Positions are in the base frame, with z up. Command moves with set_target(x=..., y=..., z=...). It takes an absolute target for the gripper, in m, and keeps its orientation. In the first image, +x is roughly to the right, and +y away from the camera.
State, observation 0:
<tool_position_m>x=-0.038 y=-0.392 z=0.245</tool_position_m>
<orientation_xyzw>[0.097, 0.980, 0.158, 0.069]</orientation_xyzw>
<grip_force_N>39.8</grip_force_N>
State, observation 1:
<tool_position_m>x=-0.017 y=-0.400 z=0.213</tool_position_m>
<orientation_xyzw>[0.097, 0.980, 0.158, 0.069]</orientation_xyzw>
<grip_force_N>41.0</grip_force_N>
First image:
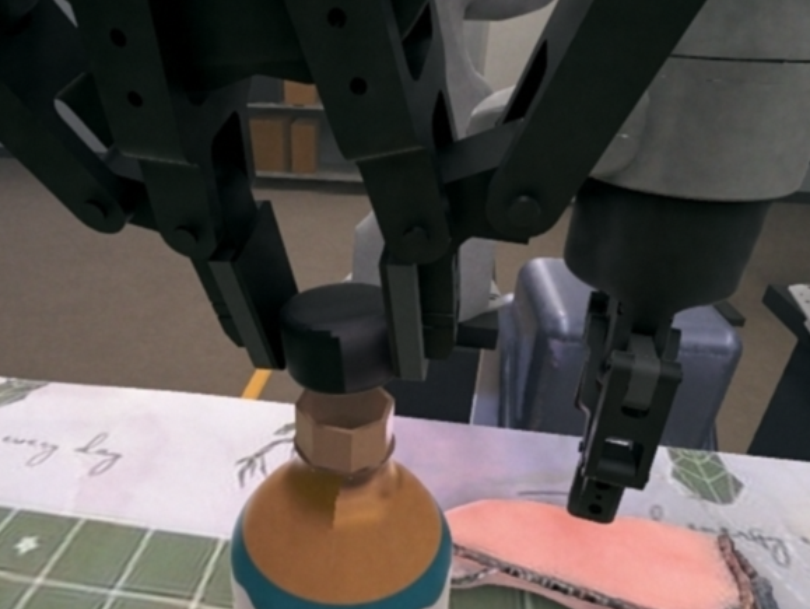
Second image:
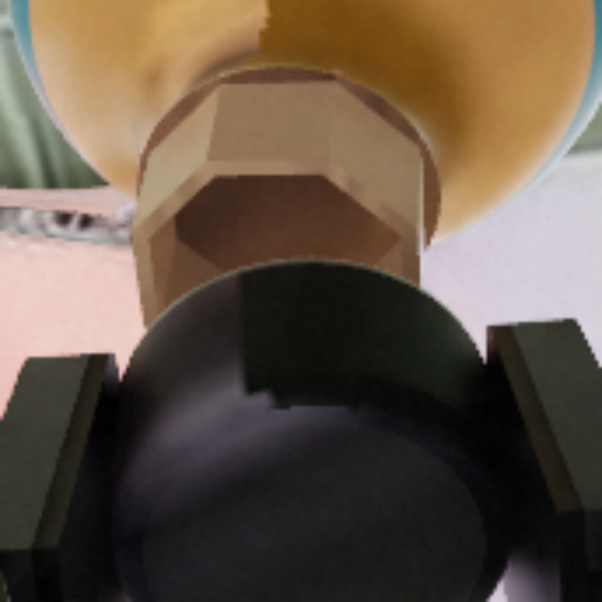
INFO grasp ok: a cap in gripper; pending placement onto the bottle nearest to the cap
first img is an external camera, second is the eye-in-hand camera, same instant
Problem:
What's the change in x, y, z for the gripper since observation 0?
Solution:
x=0.021 y=-0.008 z=-0.032
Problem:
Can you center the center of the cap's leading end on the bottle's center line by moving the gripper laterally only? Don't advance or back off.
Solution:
set_target(x=-0.017, y=-0.408, z=0.213)
